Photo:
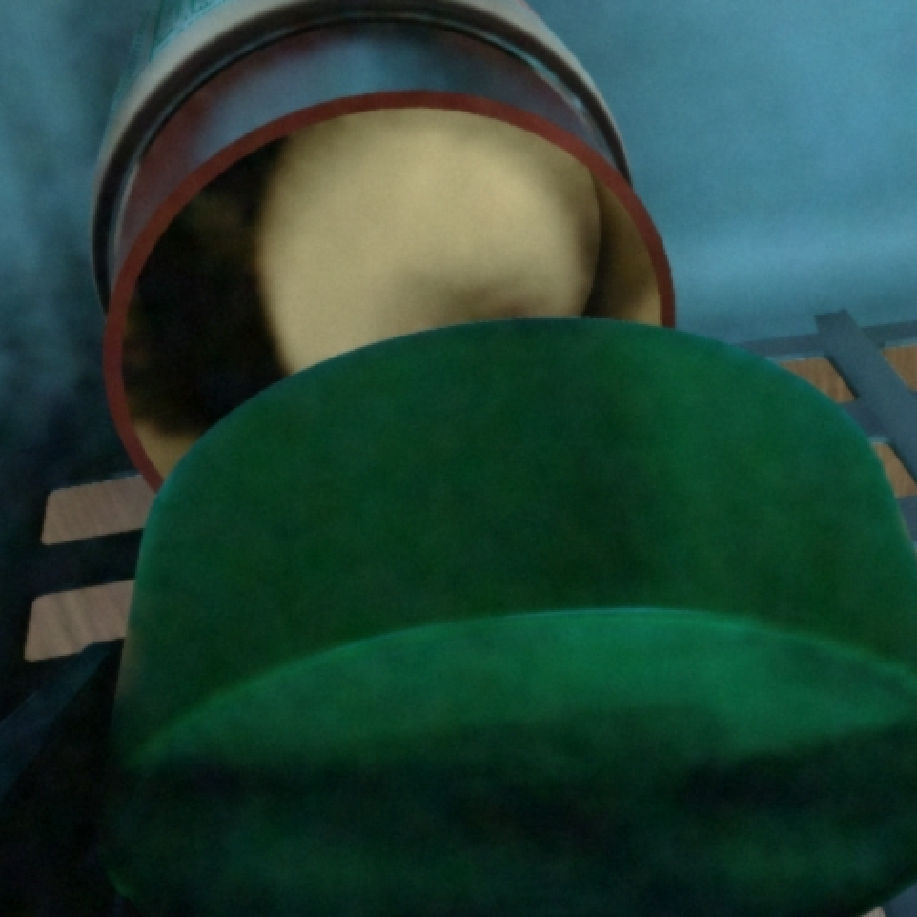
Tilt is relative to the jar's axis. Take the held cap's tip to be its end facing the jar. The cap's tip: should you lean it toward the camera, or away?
away

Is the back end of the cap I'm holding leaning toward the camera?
No.

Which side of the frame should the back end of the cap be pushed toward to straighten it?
Right

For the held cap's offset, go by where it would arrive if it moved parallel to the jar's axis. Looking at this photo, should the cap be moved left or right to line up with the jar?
It should be moved left.

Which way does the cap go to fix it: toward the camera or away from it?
Toward the camera, 11 mm.

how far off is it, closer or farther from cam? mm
farther, 11 mm
